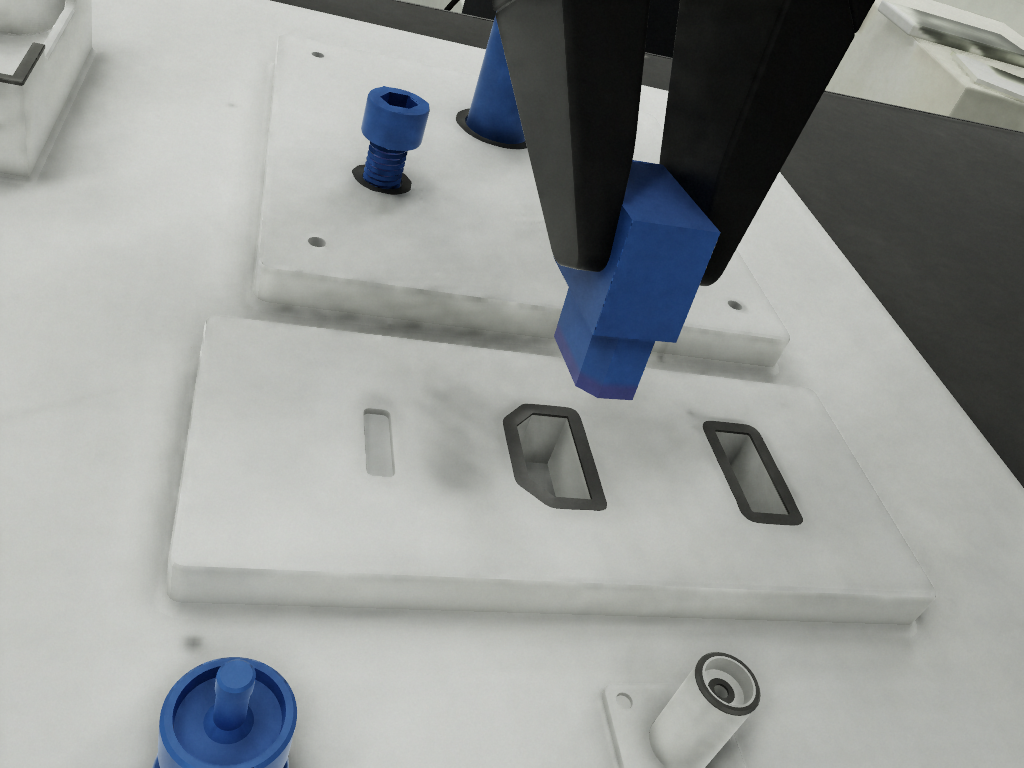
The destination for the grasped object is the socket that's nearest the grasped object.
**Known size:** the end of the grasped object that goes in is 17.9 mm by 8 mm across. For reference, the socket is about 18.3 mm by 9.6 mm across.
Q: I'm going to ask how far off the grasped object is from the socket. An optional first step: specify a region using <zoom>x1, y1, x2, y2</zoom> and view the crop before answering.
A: <zoom>270, 110, 790, 630</zoom>
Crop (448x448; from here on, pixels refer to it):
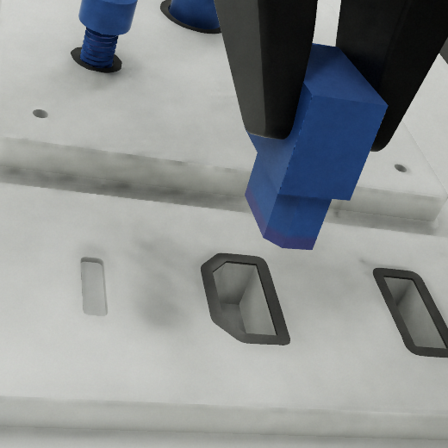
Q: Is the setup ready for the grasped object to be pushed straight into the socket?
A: No. Swing the grasped object's tail end 4 degrees to the right and 4 degrees toward the viewer, pivoting on its lower end. Then guide it straight in.
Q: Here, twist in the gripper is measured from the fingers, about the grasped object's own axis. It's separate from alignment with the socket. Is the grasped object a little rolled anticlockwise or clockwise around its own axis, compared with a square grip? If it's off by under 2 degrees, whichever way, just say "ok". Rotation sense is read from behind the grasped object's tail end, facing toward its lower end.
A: ok
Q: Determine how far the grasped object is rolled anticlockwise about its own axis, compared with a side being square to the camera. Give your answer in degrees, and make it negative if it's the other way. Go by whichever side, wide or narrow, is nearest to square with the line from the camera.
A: +26
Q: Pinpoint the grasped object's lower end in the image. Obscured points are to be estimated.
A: (275, 217)
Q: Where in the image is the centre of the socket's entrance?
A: (242, 296)
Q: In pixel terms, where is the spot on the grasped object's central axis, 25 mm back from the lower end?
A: (321, 82)
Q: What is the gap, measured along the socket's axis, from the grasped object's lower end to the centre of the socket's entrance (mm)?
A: 19.3 mm
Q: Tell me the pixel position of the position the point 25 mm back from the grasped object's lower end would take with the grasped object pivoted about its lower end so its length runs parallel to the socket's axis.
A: (330, 91)
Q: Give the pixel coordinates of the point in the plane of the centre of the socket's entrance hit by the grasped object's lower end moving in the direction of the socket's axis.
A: (240, 296)
